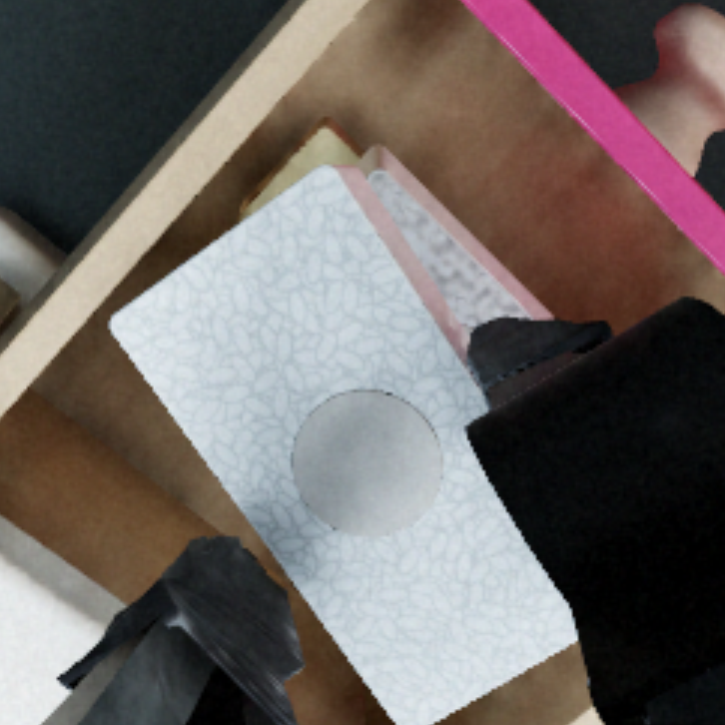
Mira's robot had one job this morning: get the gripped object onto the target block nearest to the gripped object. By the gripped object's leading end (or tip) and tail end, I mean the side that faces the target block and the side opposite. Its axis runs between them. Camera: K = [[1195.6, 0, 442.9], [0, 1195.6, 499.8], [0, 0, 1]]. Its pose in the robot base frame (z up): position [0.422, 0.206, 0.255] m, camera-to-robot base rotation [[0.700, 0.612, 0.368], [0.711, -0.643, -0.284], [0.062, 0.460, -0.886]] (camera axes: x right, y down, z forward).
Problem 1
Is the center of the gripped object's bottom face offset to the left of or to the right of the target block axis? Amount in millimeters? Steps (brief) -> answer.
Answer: Leading end at [388, 435], target block at [451, 381]
Gap along the axis ≈ 34.3 mm
Pushed straight on, it lands at [383, 353]
Its miss has a component of 63.6 px to the left
Scale that way ≈ 5.71 px/mm
Offset = 63.6 / 5.71 = 11.1 mm
=> 11.1 mm left
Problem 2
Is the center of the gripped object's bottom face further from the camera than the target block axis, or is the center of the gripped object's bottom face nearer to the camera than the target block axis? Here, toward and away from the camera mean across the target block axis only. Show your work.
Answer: Leading end at [388, 435], target block at [451, 381]
Gap along the axis ≈ 34.3 mm
Pushed straight on, it lands at [383, 353]
Its miss has a component of 34.8 px nearer to the camera
Scale that way ≈ 5.36 px/mm
Offset = 34.8 / 5.36 = 6.5 mm
=> Nearer
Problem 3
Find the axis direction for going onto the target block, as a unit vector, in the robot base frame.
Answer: [0.00, 0.00, -1.00]
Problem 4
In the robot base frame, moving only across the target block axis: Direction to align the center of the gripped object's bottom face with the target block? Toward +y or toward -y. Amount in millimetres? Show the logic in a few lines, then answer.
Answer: Move to the right ≈ 11.1 mm, along [0.63, 0.78, 0.00]
Move further from the camera ≈ 6.5 mm, along [0.78, -0.63, 0.00]
y: 11.1 × 0.78 + 6.5 × -0.63 = 4.6 mm
=> 4.6 mm +y
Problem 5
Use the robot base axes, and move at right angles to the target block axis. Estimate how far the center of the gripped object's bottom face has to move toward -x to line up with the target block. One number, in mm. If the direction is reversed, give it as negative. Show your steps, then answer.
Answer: Move to the right ≈ 11.1 mm, along [0.63, 0.78, 0.00]
Move further from the camera ≈ 6.5 mm, along [0.78, -0.63, 0.00]
x: 11.1 × 0.63 + 6.5 × 0.78 = 12.1 mm
=> -12.1
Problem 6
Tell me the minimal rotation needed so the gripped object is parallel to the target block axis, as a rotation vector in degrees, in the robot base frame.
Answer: [3, 14, 0]
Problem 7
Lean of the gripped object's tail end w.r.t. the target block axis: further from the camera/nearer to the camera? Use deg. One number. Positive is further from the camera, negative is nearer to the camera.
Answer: -13
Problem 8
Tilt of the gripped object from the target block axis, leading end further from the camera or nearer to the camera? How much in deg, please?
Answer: 13° further
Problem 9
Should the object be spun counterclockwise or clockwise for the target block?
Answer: Counterclockwise
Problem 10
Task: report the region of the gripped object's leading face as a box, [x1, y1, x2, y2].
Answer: [152, 160, 617, 681]
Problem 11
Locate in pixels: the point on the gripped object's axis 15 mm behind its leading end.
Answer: [374, 458]
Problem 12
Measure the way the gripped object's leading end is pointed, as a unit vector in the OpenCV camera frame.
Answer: [0.08, -0.26, 0.96]
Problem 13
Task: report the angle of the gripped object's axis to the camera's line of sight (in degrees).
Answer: 14
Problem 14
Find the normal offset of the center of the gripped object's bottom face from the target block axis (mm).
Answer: 12.9
